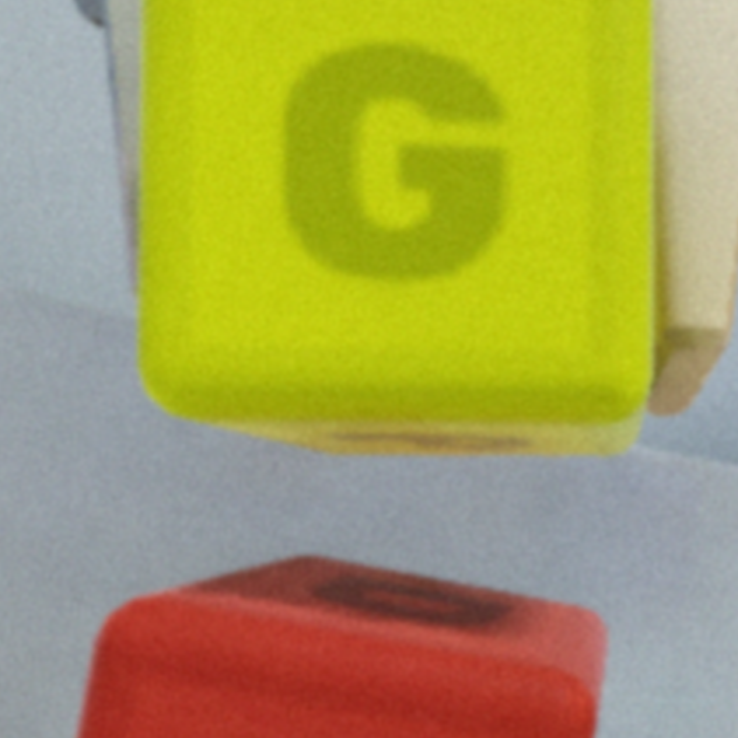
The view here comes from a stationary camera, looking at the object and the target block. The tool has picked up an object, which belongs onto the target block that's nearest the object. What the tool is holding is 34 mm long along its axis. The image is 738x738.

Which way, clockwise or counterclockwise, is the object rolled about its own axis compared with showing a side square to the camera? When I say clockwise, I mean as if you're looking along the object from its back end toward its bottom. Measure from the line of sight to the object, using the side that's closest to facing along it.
Clockwise

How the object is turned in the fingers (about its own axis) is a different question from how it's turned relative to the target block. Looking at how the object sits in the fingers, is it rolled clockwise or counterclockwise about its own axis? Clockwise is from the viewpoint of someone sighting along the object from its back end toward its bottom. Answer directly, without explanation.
Clockwise

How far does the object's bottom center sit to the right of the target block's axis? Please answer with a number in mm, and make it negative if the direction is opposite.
-0.2

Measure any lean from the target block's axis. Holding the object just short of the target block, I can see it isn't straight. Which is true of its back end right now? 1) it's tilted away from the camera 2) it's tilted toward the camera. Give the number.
1

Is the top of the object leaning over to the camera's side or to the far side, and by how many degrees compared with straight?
To the far side, 6 degrees.

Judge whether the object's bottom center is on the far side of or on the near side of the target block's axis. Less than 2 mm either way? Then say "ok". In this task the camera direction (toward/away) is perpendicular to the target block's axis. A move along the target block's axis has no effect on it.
ok

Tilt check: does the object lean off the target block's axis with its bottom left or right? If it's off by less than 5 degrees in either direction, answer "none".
Right

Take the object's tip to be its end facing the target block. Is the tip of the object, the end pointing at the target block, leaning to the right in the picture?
Yes
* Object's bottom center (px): [445, 443]
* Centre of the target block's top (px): [415, 601]
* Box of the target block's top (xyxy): [105, 547, 605, 682]
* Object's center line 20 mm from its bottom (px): [446, 210]
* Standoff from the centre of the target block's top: 13.9 mm
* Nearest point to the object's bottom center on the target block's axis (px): [447, 443]
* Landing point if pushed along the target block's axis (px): [413, 601]
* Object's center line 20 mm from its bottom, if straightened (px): [491, 212]
